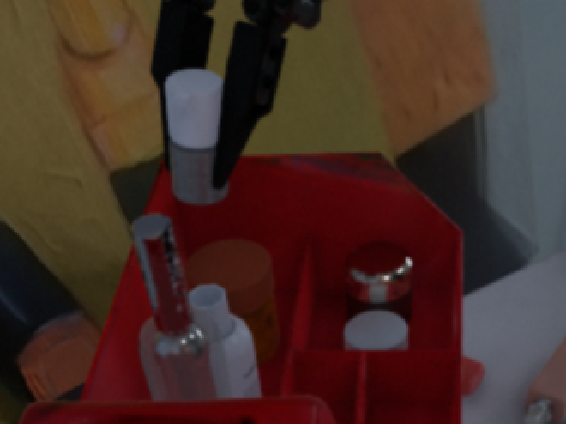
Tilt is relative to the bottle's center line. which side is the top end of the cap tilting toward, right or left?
right
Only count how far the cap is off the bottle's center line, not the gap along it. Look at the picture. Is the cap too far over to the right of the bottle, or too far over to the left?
right
